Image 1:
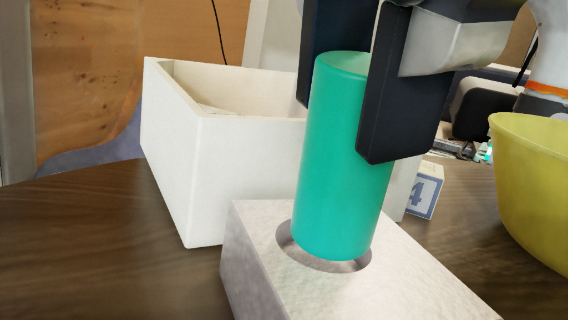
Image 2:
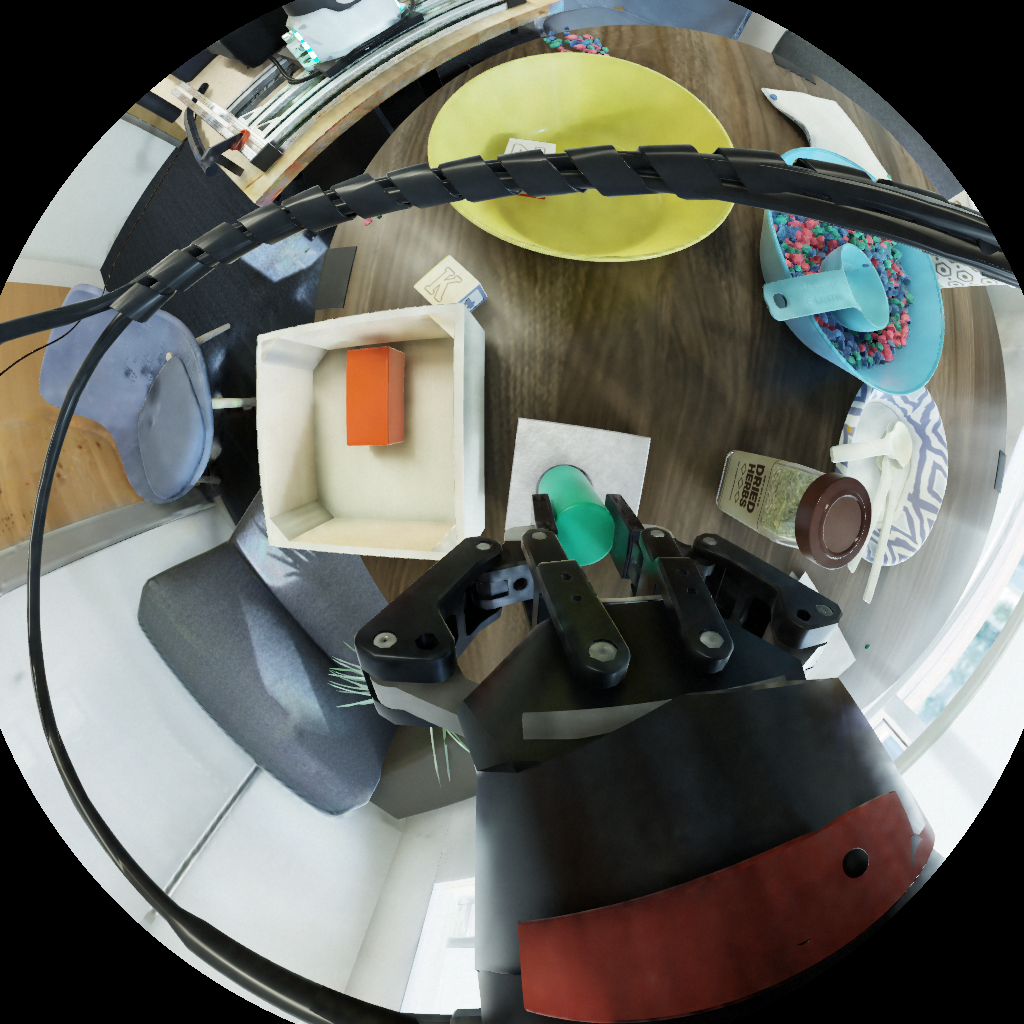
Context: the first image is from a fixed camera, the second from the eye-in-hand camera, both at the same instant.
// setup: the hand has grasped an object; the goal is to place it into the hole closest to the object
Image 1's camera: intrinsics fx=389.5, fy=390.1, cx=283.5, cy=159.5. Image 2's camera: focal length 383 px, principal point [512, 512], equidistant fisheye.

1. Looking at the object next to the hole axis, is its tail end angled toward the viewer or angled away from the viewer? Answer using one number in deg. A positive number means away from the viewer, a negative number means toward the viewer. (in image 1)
-9
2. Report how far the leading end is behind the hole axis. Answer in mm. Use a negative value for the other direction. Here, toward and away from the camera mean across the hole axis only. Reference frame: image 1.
2.4
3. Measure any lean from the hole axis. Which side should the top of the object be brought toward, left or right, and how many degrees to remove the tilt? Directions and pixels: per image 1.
Right, 2°
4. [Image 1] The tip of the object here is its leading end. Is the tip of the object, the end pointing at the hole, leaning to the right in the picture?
Yes
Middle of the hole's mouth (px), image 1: [323, 241]
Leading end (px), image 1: [330, 233]
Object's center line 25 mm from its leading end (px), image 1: [343, 172]
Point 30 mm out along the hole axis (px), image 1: [344, 161]
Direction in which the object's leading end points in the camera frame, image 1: [-0.10, 0.87, 0.48]
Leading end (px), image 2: [563, 490]
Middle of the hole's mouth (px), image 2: [565, 494]
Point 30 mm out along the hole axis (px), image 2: [567, 506]
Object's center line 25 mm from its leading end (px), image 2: [569, 505]
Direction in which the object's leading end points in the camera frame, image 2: [0.01, -0.36, 0.93]
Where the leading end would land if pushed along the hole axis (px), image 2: [563, 489]
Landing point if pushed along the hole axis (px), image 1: [328, 239]
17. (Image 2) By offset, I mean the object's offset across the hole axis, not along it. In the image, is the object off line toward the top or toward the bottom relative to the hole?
Toward the top
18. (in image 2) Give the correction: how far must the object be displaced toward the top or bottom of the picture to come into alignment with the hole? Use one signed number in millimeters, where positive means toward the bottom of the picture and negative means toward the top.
+2.8 mm
